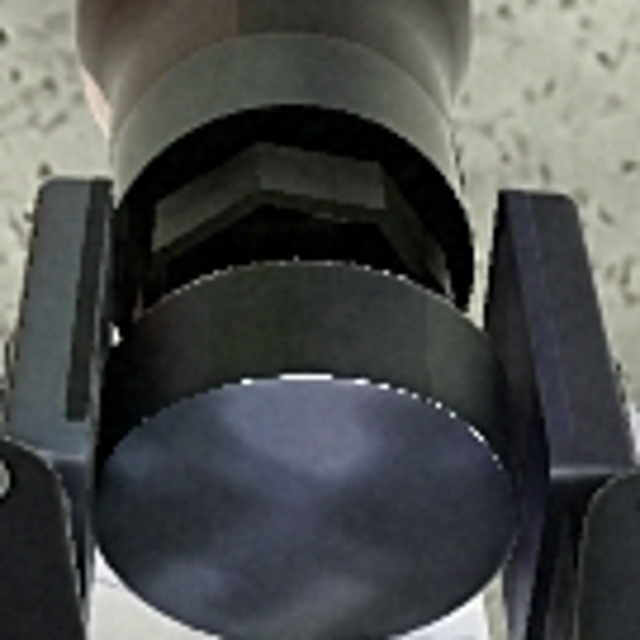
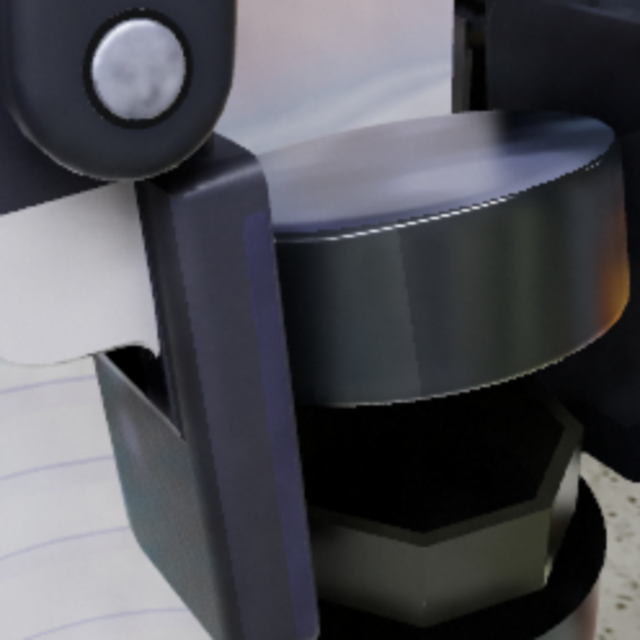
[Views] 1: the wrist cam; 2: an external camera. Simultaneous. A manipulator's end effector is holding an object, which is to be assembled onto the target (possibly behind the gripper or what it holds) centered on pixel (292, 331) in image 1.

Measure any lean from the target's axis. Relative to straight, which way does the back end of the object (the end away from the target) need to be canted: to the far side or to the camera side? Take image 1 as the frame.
Camera side
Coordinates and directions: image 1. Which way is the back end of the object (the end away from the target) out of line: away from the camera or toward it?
Away from the camera
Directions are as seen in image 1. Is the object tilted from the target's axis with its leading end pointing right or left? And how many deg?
3° right
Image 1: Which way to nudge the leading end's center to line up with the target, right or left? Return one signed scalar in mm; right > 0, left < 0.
-1
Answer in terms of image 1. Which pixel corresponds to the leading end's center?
[303, 402]
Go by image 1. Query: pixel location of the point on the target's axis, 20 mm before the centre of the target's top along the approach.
[300, 467]
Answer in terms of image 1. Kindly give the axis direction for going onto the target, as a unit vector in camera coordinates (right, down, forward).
[0.02, -0.46, 0.89]
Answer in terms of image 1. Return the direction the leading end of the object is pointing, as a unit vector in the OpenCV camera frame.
[0.04, -0.67, 0.74]
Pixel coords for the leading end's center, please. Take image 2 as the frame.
[408, 322]
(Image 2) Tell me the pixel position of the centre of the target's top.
[414, 432]
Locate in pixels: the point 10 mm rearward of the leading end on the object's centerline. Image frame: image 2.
[390, 193]
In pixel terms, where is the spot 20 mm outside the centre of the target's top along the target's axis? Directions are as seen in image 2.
[414, 214]
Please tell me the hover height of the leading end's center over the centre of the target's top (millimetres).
11
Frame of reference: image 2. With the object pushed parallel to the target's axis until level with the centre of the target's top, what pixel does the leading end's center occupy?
[409, 435]
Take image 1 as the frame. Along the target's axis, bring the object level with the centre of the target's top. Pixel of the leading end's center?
[298, 331]
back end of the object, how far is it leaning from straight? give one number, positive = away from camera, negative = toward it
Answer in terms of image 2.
+13°
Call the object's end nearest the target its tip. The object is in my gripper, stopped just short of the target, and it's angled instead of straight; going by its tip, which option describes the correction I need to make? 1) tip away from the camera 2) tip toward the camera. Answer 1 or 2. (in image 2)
1
